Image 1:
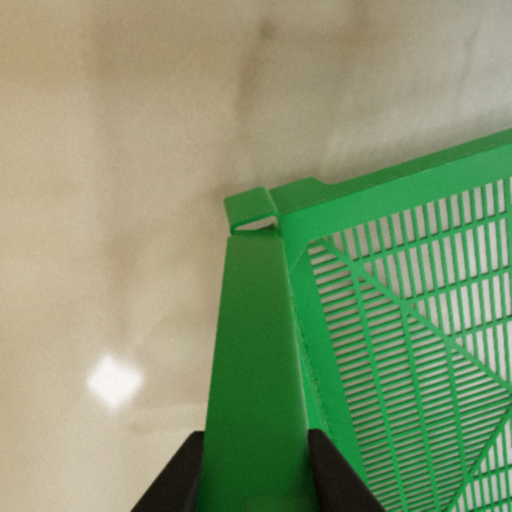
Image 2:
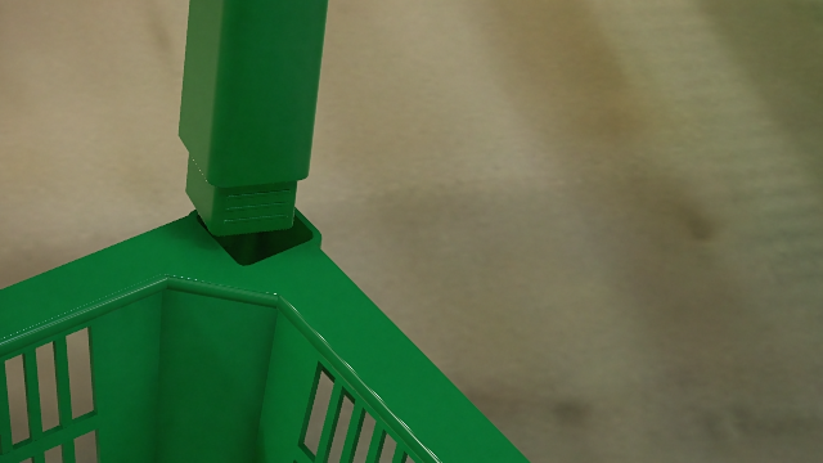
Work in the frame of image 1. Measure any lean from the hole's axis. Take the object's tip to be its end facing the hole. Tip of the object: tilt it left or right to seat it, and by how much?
Left by 7°

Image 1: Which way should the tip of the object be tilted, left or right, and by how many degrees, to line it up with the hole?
Left, 7 degrees

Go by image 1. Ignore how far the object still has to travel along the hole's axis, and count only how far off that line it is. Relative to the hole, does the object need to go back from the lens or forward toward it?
Forward toward the lens, 1.6 mm.

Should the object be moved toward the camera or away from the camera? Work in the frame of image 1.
toward the camera

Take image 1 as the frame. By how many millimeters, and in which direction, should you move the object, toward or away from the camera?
1.6 mm toward the camera

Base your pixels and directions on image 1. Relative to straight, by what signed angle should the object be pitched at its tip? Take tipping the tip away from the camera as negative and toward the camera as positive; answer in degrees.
+8°

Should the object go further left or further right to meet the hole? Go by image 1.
right

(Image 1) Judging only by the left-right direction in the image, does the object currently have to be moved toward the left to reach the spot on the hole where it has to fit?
No

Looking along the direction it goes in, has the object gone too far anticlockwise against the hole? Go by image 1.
No

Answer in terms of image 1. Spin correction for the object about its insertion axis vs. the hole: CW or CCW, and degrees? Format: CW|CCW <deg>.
CCW 15

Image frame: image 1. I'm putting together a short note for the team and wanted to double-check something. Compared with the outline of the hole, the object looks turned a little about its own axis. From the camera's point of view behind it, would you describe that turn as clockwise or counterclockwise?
Clockwise
